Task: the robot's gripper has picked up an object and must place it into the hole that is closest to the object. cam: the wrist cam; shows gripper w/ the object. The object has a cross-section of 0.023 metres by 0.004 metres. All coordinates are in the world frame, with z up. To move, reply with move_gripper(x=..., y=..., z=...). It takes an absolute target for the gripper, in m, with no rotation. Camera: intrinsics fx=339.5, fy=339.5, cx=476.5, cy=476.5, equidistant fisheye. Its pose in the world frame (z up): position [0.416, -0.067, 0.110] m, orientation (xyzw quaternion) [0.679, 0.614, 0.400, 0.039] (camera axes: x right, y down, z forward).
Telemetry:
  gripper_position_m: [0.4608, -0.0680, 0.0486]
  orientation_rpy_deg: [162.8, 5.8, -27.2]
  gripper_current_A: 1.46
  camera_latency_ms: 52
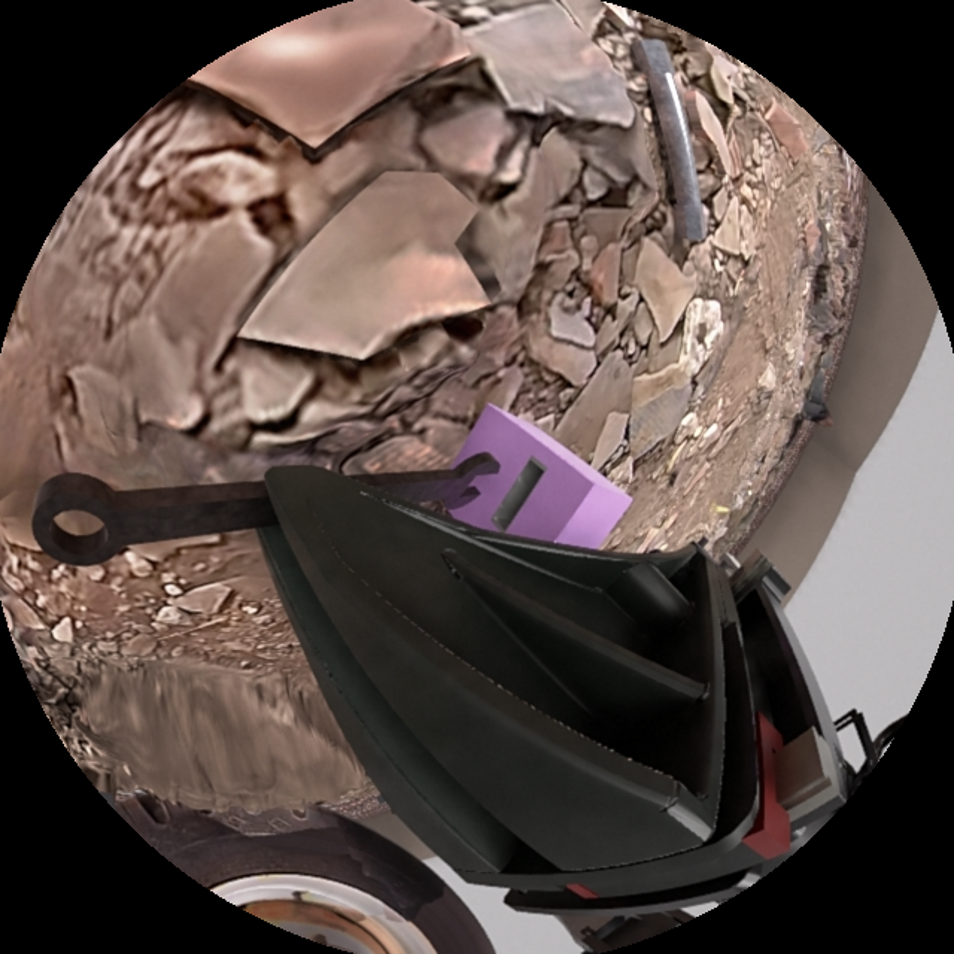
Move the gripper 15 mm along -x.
move_gripper(x=0.4458, y=-0.0680, z=0.0486)
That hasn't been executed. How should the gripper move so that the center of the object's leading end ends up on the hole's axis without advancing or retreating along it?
move_gripper(x=0.4618, y=-0.0686, z=0.0524)
